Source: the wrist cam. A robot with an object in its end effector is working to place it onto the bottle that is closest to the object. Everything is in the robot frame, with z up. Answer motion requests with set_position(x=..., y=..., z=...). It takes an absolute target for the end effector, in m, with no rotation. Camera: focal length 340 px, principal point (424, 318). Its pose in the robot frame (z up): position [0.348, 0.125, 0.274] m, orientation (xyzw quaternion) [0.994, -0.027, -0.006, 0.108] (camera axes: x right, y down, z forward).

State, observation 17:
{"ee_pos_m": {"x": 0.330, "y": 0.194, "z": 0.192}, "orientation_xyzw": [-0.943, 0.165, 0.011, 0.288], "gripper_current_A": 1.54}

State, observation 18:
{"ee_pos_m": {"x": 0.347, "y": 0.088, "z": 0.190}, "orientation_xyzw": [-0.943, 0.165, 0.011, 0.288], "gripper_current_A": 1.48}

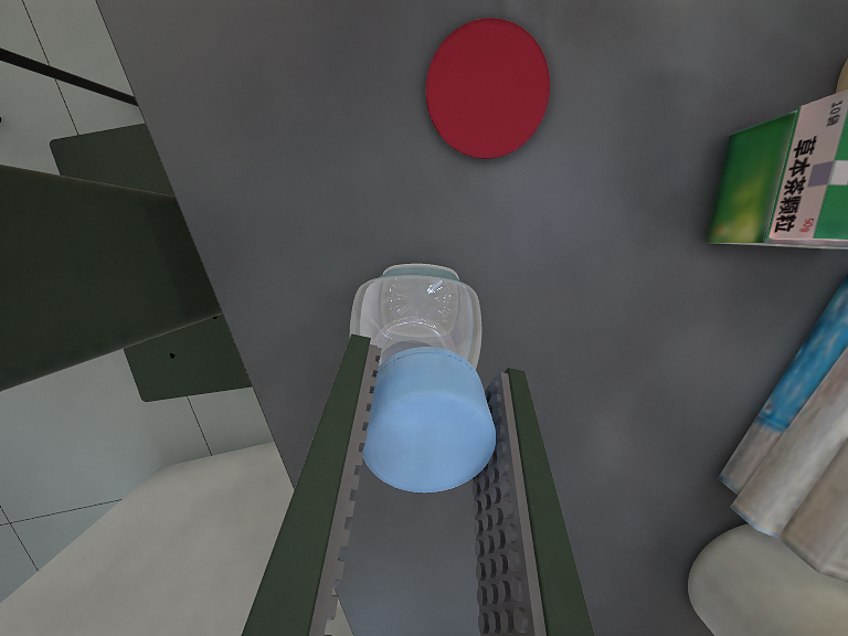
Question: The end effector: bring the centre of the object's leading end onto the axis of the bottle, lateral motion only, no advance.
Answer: set_position(x=0.342, y=0.085, z=0.190)

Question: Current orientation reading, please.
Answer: [-0.943, 0.165, 0.011, 0.288]
